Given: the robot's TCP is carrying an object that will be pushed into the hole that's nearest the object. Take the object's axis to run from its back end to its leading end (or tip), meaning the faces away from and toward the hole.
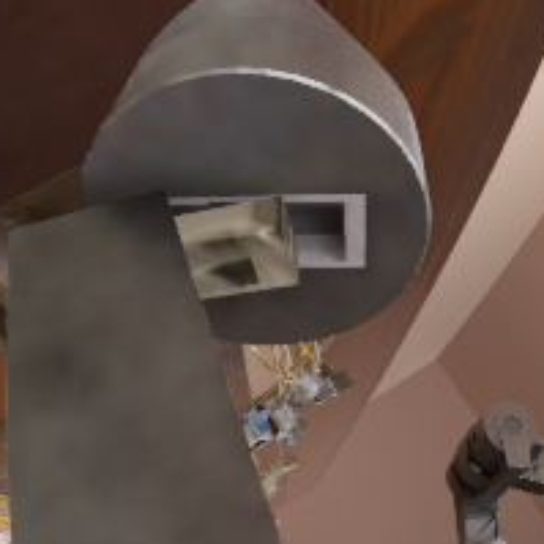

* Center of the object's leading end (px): (201, 239)
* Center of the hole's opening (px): (250, 233)
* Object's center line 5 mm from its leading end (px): (198, 262)
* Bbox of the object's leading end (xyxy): [106, 195, 298, 277]
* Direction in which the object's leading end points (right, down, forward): [0.07, -0.69, 0.72]
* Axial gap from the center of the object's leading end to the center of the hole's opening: 1.4 mm
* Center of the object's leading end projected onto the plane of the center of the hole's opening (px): (203, 233)
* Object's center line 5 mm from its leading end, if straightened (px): (195, 261)

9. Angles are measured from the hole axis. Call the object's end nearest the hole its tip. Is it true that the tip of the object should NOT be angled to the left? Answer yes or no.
yes

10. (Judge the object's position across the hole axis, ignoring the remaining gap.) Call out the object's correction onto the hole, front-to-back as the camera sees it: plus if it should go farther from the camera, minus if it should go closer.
-2.2 mm

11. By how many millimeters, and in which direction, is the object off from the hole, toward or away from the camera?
2.2 mm away from the camera

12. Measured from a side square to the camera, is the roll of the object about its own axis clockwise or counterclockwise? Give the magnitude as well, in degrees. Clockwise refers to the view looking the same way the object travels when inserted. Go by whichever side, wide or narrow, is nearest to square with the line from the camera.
25.2° counterclockwise

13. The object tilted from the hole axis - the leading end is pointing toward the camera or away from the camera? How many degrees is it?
0.0°

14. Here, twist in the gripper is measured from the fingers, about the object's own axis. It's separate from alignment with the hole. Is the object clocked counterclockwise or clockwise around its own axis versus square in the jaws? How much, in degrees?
10.8° counterclockwise

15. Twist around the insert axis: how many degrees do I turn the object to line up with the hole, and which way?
8.8°, clockwise

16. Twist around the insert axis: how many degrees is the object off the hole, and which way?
8.8°, counterclockwise
